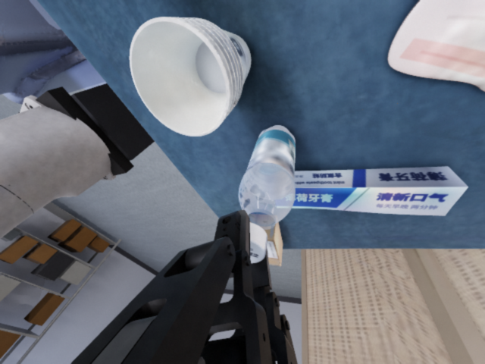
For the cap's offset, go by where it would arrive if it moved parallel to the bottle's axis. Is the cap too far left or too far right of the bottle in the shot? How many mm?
Left, 7.8 mm

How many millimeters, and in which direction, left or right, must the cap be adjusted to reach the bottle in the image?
7.8 mm, right

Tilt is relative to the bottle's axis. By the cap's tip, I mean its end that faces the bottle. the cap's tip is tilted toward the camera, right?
no

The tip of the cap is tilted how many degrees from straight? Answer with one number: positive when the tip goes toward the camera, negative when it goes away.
-7°

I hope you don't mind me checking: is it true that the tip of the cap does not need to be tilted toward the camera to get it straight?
No

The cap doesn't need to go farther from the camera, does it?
Yes, it does.
